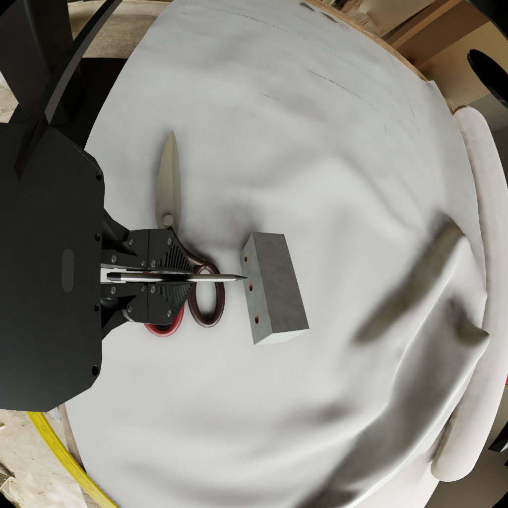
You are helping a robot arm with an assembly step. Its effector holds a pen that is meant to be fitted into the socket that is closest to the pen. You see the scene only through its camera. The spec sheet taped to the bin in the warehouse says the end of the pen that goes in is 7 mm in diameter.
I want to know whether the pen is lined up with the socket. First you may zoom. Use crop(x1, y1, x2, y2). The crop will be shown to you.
crop(200, 240, 300, 340)
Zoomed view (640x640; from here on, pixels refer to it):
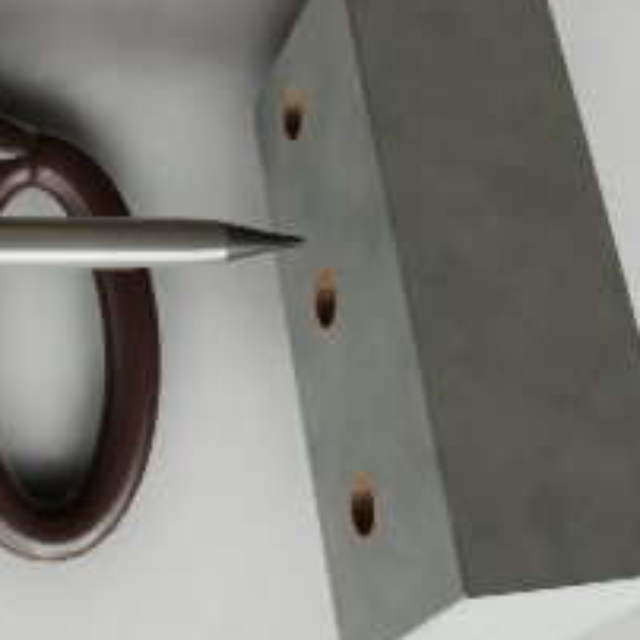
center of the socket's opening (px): [325, 299]
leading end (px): [303, 241]
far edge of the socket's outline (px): [315, 298]
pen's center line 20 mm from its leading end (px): [181, 242]
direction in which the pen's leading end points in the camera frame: [0.90, 0.03, 0.44]
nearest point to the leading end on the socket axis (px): [314, 299]
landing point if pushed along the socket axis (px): [315, 241]

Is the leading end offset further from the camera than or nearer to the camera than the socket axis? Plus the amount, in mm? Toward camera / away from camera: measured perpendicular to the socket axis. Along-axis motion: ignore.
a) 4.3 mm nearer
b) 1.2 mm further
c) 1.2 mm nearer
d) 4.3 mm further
d

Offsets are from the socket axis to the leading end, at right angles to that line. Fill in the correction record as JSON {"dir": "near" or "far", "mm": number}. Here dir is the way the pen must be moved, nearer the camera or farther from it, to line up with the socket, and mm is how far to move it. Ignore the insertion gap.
{"dir": "near", "mm": 4.3}

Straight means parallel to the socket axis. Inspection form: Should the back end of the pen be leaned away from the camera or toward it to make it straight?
The back end should be leaned 5° away from the camera.

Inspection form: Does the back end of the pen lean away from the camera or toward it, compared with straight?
The back end leans 5° toward the camera.
